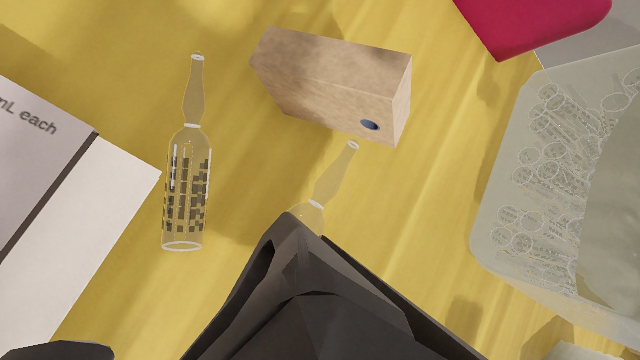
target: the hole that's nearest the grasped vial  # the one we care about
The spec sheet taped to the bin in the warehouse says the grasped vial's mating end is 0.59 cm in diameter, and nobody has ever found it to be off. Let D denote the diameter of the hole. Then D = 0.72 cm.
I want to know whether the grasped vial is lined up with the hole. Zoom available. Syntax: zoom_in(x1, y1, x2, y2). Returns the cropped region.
zoom_in(280, 110, 400, 230)
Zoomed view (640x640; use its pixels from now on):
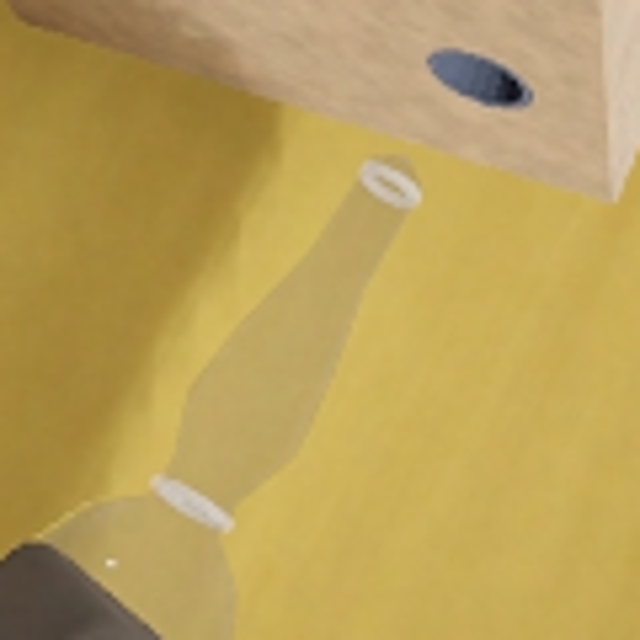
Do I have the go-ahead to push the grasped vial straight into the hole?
Not yet. Tilt the grasped vial's tail end 8° to the right and 2° away from the viewer, pivoting on its leading end. Move the grasped vial 3 mm to the right and 1 mm away from the viewer. Then push it straight in.
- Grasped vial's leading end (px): (408, 154)
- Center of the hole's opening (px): (479, 80)
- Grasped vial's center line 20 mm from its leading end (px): (276, 368)
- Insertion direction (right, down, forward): [0.40, -0.89, 0.19]
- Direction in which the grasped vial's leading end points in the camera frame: [0.52, -0.83, 0.22]
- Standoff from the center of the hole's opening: 8 mm
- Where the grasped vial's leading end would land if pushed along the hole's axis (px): (449, 62)
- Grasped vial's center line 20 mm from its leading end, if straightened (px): (306, 386)
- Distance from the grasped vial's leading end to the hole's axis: 3 mm
